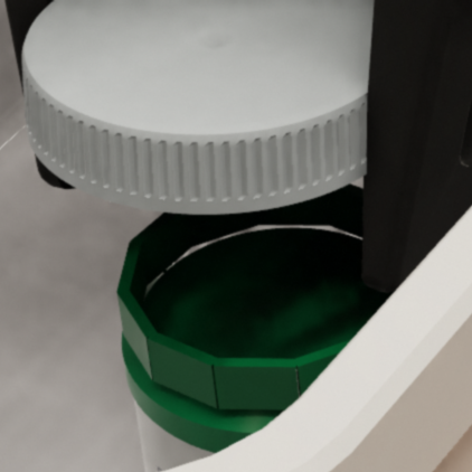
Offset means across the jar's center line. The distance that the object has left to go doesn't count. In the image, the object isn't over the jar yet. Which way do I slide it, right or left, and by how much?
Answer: Right, 4.2 mm

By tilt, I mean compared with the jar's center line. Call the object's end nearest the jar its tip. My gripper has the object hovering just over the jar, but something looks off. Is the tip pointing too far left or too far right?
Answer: Too far left.

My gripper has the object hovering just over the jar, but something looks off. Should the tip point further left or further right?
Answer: Further right.

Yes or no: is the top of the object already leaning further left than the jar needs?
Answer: no

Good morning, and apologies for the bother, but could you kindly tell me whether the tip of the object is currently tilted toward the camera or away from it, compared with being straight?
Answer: Toward

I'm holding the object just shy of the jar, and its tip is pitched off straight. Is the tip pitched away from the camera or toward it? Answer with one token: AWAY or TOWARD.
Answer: TOWARD
